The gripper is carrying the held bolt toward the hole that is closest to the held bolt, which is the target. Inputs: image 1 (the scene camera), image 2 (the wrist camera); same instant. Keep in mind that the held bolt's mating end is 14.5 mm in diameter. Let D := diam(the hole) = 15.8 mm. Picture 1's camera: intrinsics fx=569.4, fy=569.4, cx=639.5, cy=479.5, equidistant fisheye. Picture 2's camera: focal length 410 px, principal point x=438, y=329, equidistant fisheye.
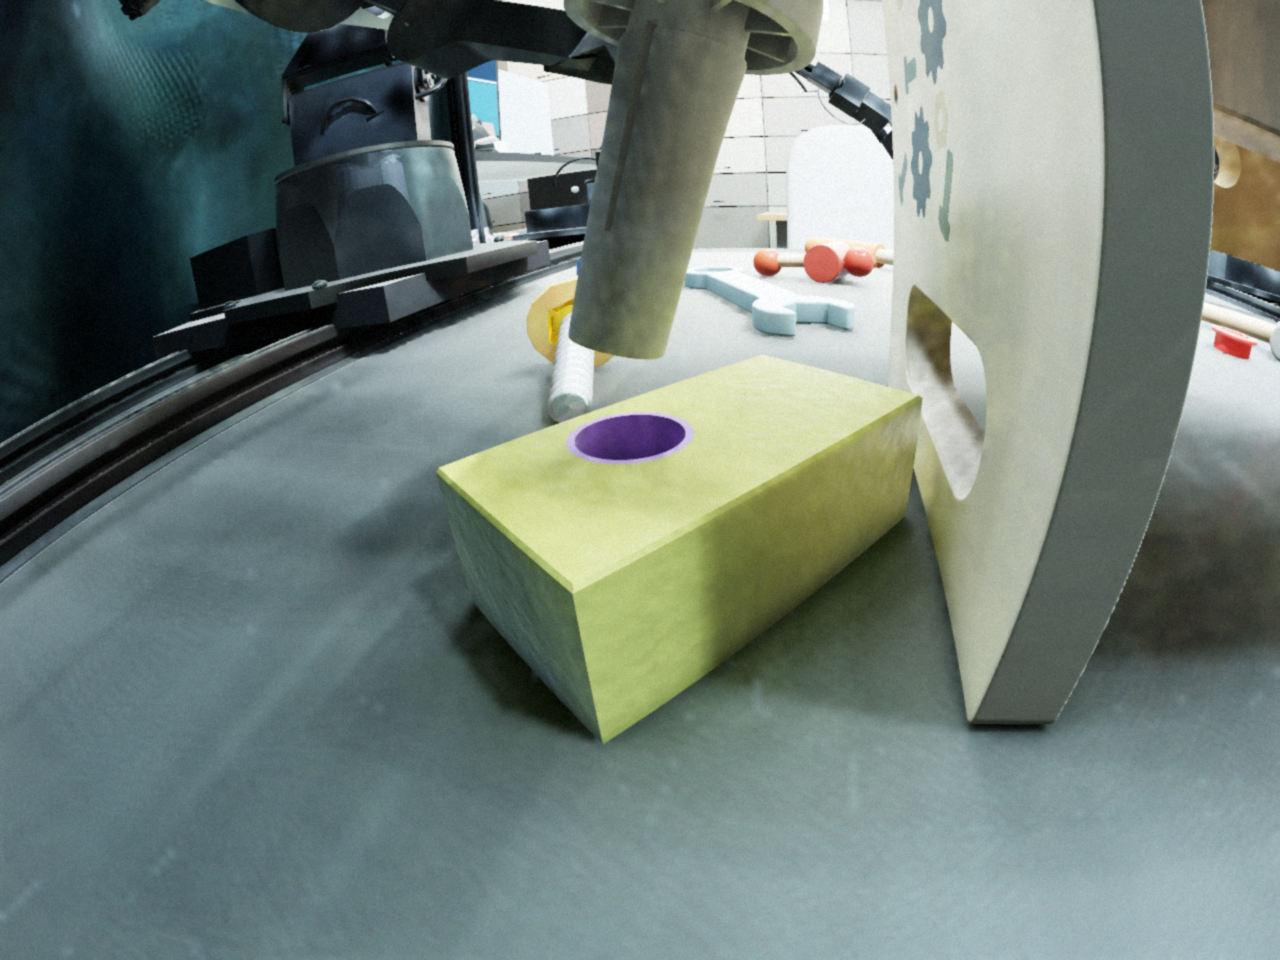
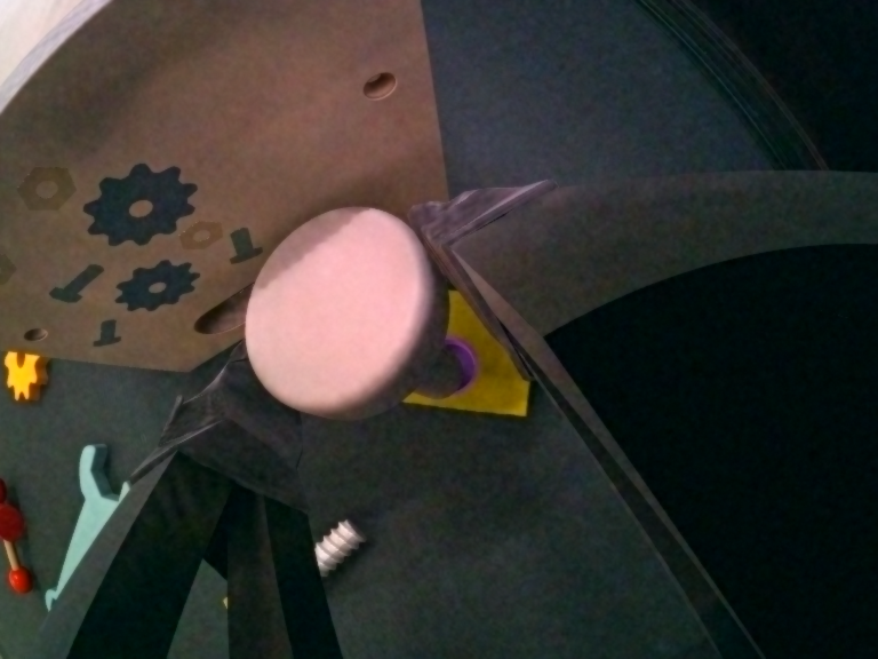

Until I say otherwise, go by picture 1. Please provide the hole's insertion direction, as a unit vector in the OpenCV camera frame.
[0.08, 0.88, 0.47]

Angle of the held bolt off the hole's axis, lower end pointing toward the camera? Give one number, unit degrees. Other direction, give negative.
2

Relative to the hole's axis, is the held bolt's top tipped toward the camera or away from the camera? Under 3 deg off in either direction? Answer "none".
none

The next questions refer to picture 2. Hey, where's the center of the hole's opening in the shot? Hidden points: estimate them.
x=448, y=365

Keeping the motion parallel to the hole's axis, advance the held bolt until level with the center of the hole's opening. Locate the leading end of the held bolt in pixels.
x=442, y=375

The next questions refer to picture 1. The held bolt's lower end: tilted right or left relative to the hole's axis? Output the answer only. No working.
left

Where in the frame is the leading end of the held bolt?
x=616, y=345

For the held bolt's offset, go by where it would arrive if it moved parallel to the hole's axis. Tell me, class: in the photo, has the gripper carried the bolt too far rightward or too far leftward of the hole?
It has carried it too far leftward.

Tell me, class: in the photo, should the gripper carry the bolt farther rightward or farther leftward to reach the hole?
It should carry it farther rightward.

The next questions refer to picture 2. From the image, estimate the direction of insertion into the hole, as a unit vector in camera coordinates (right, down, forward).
[0.08, 0.14, 0.99]

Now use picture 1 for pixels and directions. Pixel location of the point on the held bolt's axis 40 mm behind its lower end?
x=678, y=69

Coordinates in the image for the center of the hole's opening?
x=629, y=435

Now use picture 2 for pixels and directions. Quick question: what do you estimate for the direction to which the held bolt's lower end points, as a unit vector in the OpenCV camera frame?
[0.31, 0.30, 0.90]

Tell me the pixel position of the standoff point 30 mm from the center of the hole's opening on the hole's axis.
x=440, y=358

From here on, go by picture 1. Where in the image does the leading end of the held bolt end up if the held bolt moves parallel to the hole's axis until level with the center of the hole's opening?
x=623, y=426

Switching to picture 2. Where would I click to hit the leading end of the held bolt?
x=438, y=374

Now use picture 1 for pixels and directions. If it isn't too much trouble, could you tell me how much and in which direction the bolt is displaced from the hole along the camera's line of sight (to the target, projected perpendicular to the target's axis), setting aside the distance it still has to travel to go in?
3 mm away from the camera

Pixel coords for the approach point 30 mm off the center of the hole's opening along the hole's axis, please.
x=610, y=219

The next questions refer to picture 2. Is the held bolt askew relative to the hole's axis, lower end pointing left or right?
right

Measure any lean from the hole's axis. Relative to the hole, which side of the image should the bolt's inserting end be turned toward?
Left

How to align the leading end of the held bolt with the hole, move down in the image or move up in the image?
up
